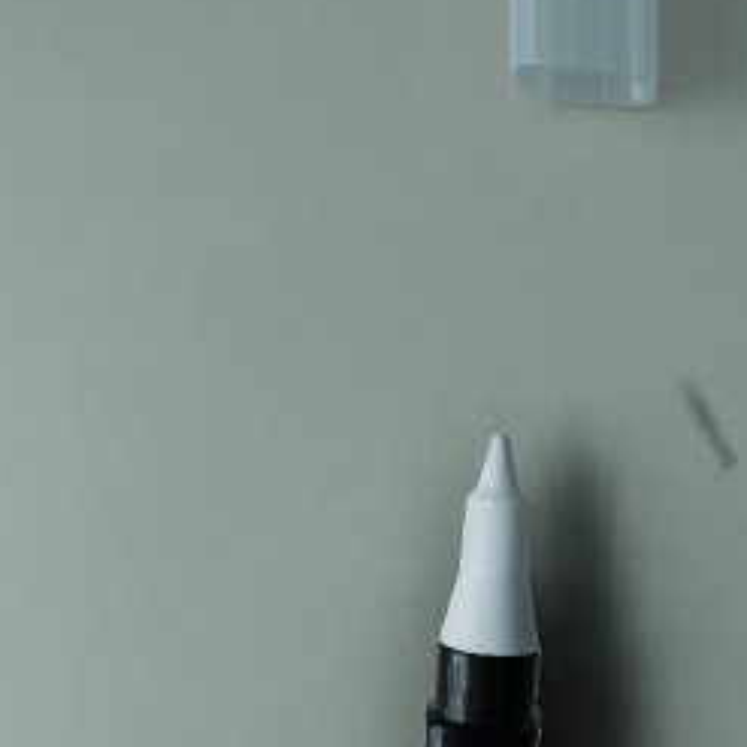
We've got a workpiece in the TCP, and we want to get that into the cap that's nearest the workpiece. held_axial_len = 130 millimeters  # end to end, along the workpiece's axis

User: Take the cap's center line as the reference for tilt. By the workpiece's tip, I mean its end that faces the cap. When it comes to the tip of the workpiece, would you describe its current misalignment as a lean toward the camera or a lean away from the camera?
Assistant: Away
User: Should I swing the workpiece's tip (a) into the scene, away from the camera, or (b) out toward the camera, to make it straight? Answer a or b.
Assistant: b
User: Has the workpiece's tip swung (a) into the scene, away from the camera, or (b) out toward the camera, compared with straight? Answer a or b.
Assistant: a
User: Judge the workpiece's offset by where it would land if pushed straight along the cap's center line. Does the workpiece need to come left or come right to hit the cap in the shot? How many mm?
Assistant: Right, 5.1 mm
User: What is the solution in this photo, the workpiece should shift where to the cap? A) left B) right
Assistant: B
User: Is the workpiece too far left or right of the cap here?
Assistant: left
